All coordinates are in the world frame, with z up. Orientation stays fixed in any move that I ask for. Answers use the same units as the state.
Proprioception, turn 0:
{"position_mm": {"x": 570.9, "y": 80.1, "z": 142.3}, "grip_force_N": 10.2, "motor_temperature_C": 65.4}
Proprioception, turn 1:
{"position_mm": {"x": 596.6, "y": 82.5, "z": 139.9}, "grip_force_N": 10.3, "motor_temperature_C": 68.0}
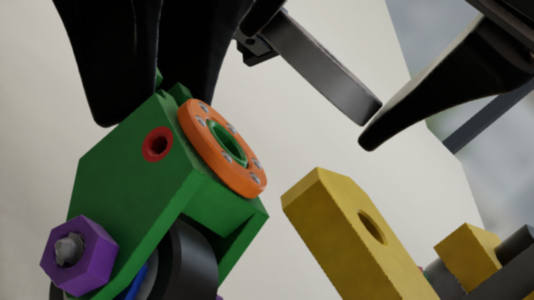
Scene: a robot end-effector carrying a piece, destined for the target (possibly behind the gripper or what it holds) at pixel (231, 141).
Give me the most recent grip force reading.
10.3 N
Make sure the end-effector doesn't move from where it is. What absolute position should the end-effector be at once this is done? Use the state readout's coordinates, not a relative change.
{"x": 596.6, "y": 82.5, "z": 139.9}
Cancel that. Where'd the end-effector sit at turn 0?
{"x": 570.9, "y": 80.1, "z": 142.3}
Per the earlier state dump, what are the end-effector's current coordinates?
{"x": 596.6, "y": 82.5, "z": 139.9}
